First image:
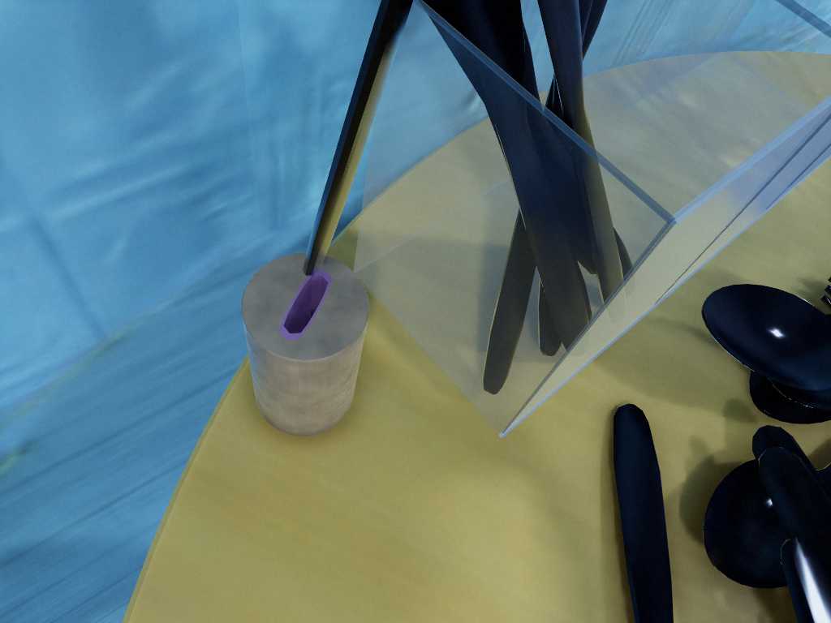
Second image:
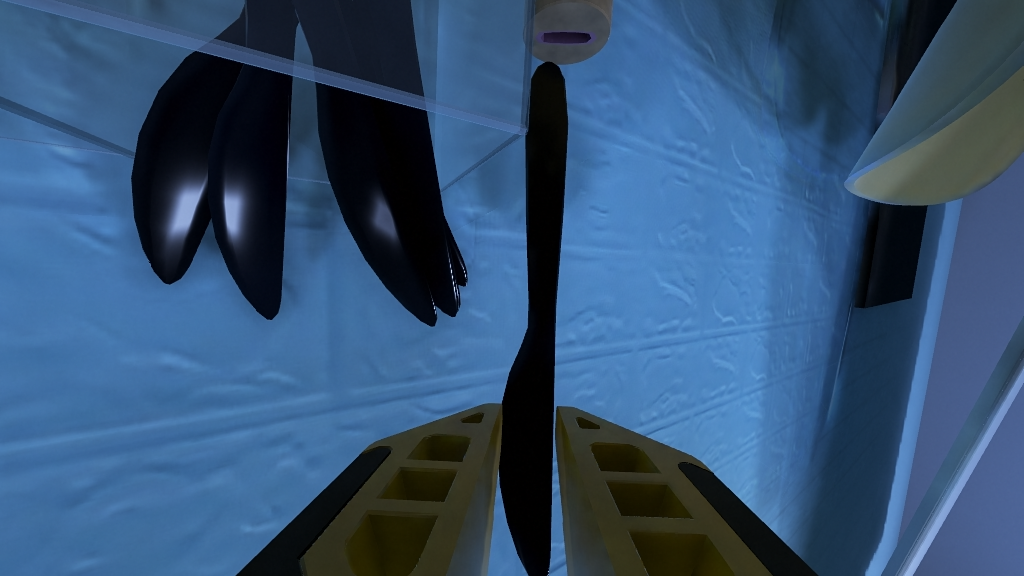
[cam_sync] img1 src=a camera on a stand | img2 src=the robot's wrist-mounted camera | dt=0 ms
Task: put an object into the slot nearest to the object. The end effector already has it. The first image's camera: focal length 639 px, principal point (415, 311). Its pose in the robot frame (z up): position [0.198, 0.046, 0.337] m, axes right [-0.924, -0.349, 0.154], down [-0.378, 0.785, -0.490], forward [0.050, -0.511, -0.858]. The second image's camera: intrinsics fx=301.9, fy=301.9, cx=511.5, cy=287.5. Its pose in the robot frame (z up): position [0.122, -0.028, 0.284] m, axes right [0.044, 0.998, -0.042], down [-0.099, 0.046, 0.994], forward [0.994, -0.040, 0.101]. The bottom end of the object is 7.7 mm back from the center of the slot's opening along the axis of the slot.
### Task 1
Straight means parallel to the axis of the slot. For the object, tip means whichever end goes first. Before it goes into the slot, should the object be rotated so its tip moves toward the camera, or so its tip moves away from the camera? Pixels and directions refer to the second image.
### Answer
It should be rotated so its tip moves toward the camera.

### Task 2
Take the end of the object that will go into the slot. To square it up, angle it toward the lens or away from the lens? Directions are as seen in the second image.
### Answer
Toward the lens

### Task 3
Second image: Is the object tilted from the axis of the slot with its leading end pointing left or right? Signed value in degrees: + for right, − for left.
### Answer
0

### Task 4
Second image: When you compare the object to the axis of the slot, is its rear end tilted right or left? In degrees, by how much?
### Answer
0°

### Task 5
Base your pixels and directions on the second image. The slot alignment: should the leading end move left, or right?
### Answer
Right

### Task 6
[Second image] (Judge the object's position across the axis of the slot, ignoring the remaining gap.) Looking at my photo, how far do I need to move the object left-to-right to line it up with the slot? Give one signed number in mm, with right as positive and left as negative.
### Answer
+5.1 mm

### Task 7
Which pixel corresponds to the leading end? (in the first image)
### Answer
(313, 266)

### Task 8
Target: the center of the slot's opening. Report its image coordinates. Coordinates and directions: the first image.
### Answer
(306, 303)

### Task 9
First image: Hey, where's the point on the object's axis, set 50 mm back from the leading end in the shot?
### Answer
(368, 99)

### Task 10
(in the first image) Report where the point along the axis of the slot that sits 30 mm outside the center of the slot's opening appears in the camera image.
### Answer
(307, 220)

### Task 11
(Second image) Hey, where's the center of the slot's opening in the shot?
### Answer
(565, 37)

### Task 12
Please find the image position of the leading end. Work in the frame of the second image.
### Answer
(548, 64)

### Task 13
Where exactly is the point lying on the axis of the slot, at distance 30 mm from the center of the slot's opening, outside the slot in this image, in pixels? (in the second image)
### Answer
(560, 135)

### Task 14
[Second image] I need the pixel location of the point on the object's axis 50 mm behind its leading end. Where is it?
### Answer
(540, 214)

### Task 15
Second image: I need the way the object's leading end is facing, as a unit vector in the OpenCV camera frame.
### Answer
[0.06, -1.00, 0.05]

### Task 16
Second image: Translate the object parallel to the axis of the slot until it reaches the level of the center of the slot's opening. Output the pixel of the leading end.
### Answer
(549, 39)

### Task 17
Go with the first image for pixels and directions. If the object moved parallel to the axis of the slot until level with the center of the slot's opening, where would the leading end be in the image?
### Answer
(312, 285)

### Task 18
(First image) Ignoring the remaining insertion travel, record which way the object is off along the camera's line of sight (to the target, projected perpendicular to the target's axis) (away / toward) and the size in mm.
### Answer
Away, 4.9 mm

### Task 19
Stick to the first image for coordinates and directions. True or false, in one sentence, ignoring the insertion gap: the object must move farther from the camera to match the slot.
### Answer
False, it must not move farther from the camera.
